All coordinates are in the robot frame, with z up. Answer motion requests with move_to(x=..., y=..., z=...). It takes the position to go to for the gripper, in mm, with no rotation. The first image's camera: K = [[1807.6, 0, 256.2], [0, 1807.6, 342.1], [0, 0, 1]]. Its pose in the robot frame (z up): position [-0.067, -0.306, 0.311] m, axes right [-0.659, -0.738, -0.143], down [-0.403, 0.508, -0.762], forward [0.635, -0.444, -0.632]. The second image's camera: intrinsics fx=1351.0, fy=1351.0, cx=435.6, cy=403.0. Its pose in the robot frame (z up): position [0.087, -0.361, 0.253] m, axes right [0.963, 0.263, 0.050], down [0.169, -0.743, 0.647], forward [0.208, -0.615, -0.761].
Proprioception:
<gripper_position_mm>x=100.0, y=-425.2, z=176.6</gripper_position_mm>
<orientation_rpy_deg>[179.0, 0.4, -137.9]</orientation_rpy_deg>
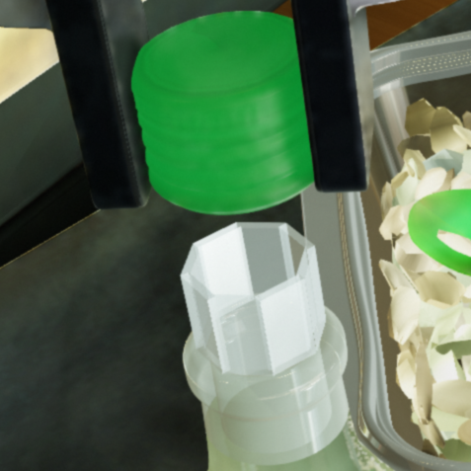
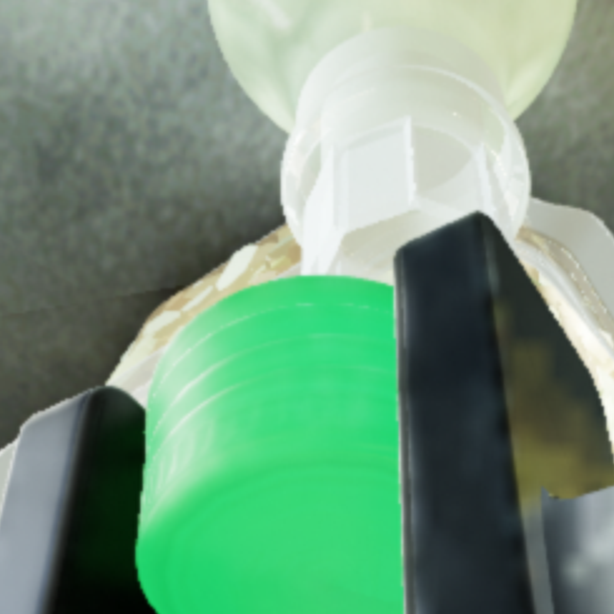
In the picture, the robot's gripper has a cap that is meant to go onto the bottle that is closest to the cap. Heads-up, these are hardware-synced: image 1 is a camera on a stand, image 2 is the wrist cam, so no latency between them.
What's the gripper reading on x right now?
100.0 mm

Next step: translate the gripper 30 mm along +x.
move_to(x=130.0, y=-425.2, z=176.6)
